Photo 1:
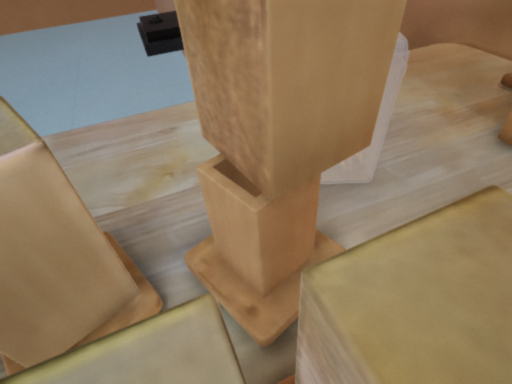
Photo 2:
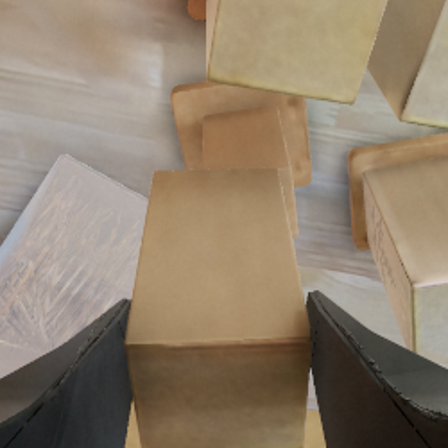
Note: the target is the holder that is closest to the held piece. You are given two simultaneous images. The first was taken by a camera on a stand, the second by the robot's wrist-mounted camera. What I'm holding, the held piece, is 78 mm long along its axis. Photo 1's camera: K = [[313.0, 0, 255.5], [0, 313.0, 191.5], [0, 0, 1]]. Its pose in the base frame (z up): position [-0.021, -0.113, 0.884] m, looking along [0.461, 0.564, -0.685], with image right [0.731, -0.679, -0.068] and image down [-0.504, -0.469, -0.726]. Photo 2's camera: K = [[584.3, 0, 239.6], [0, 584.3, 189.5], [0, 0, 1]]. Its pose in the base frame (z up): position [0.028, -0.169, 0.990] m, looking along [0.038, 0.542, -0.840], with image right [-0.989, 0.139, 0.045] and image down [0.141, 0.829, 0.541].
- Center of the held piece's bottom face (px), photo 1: [282, 140]
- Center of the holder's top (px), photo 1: [258, 164]
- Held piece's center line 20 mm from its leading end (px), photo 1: [283, 86]
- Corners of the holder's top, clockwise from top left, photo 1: [193, 167], [260, 129], [324, 162], [254, 212]
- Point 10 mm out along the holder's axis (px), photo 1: [256, 139]
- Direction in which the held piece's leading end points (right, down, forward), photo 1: [0.06, 0.71, 0.70]
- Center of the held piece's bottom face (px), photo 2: [217, 221]
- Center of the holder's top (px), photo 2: [252, 210]
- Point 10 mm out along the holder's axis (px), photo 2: [253, 226]
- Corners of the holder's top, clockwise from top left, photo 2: [200, 179], [292, 166], [299, 238], [215, 249]
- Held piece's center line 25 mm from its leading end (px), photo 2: [218, 265]
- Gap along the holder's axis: 3.2 mm
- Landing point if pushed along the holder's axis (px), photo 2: [217, 215]
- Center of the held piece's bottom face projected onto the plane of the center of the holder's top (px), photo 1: [282, 148]

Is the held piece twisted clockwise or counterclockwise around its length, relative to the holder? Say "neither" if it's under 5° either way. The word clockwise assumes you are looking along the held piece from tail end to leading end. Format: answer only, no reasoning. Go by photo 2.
Clockwise

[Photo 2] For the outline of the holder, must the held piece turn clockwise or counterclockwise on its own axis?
Counterclockwise

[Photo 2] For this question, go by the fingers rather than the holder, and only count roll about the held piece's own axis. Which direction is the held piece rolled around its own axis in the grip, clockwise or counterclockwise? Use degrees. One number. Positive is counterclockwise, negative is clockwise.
-1.0

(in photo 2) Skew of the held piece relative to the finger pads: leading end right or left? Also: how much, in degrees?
1.2° left

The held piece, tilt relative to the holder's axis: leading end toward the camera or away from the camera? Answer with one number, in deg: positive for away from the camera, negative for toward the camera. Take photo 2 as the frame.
1.4

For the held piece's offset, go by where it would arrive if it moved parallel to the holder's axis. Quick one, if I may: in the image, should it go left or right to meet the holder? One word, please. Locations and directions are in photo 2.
right

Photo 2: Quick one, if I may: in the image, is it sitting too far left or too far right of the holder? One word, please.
left

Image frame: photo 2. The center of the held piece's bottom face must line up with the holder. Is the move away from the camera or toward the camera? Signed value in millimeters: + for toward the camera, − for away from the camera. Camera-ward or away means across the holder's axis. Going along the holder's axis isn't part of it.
1.5

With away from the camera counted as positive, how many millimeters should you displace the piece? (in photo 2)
-1.5 mm
